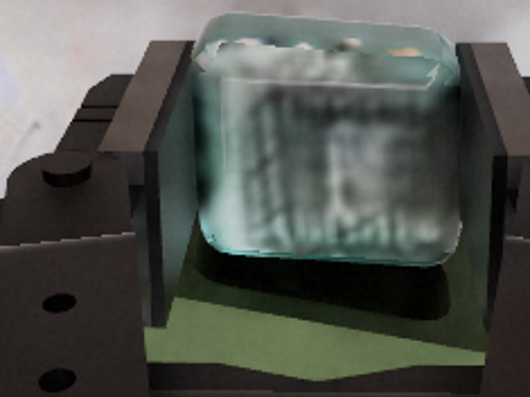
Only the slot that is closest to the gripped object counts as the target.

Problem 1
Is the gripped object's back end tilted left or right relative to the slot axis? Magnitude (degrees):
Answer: 7° left
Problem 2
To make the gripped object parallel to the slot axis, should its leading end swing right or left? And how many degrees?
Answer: 7° left
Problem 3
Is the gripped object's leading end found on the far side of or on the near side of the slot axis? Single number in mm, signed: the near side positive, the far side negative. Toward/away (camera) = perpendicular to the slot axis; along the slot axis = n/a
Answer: 4
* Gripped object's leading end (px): (328, 241)
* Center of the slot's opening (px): (322, 267)
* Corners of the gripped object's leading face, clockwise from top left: (217, 209), (440, 224), (449, 276), (205, 260)
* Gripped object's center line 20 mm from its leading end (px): (336, 110)
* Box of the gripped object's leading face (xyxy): [205, 209, 449, 276]
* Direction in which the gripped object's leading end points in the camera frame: [-0.06, 0.96, 0.26]
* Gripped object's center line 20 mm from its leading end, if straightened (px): (354, 112)
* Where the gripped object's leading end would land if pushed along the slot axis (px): (319, 283)
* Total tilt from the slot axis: 7°
